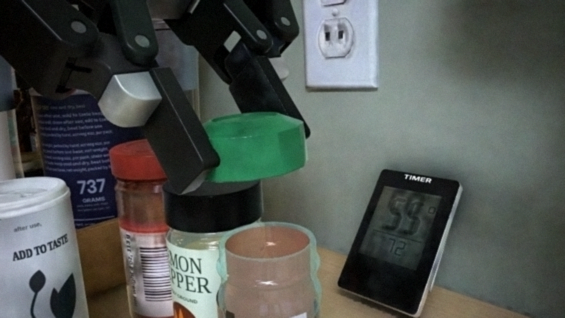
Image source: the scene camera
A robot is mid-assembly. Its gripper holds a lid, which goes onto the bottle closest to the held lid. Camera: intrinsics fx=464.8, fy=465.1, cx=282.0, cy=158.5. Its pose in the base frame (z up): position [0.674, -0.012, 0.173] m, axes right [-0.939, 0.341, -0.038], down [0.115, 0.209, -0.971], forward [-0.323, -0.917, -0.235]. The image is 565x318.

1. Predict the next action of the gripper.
Swing the lid's back end 3° right, pivoting on its bottom. Move the lid 4.9 mm right and 3.4 mm towards the camera. Then guide it straight on.
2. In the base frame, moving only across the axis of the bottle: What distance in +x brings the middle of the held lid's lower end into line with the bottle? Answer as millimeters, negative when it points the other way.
-3.7
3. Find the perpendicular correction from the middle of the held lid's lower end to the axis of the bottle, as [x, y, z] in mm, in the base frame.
[-3.7, 4.7, 0.0]
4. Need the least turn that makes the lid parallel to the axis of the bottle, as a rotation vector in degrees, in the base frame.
[-2, -2, 0]
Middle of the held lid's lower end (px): x=249, y=166
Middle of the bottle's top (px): x=267, y=239
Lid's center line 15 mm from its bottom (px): x=245, y=124
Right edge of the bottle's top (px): x=315, y=236
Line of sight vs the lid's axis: 77°
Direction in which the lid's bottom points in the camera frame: [0.09, 0.97, 0.21]
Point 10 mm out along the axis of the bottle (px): x=266, y=212
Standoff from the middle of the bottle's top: 26.4 mm
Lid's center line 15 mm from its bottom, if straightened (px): x=247, y=124
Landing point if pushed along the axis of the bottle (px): x=253, y=236
